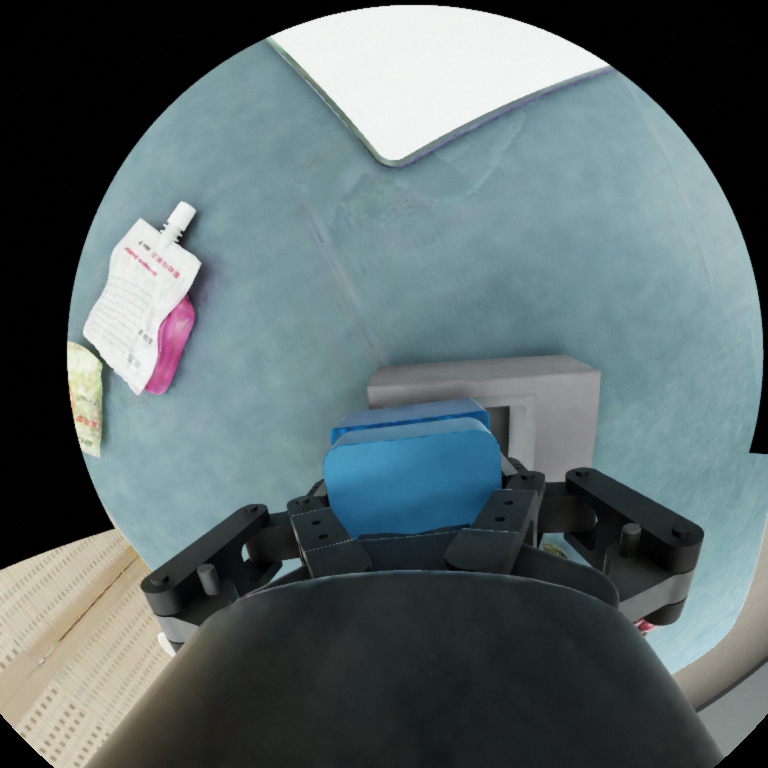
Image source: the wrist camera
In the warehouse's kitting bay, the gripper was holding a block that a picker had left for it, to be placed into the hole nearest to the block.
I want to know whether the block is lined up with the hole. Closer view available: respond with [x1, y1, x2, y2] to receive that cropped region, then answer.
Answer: [240, 260, 640, 660]
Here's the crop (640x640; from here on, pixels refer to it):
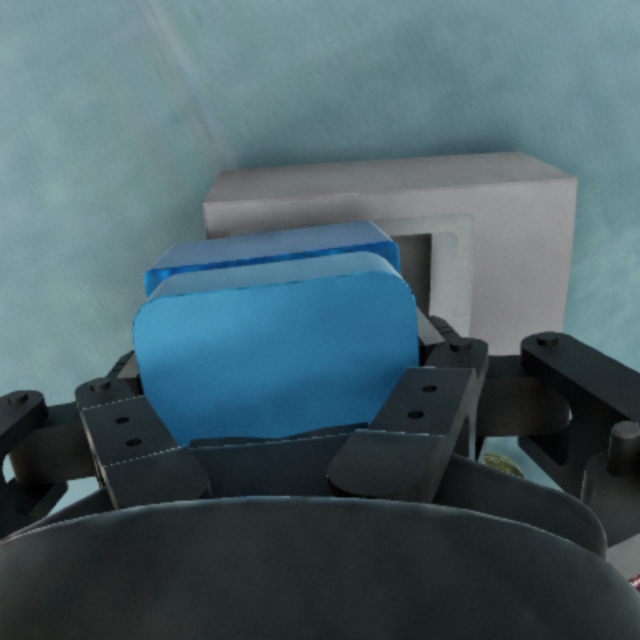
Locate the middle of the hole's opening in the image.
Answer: x=356, y=333
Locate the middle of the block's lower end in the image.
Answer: x=283, y=328
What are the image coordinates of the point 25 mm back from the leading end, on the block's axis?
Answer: x=283, y=358
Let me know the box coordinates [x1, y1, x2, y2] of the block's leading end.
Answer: [170, 218, 386, 422]
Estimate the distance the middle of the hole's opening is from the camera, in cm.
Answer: 19.0 cm
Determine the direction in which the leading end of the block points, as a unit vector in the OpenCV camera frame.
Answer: [0.09, -0.10, 0.99]
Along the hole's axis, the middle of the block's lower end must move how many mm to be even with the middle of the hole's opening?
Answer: 8 mm
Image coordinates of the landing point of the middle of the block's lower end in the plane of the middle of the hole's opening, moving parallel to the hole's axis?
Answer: x=283, y=317
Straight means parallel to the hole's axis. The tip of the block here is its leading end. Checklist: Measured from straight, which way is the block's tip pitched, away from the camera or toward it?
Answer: The tip is pitched 8.3° away from the camera.
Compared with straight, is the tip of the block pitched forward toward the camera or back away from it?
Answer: The tip is pitched back away from the camera.
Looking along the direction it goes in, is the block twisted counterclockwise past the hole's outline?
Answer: Yes.
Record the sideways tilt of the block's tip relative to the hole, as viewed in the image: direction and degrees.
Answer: Left, 1.9°
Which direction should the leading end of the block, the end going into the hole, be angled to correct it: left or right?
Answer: right
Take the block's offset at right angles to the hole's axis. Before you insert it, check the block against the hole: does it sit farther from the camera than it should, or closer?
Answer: Closer
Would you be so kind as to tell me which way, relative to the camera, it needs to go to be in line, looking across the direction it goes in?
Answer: Away from the camera
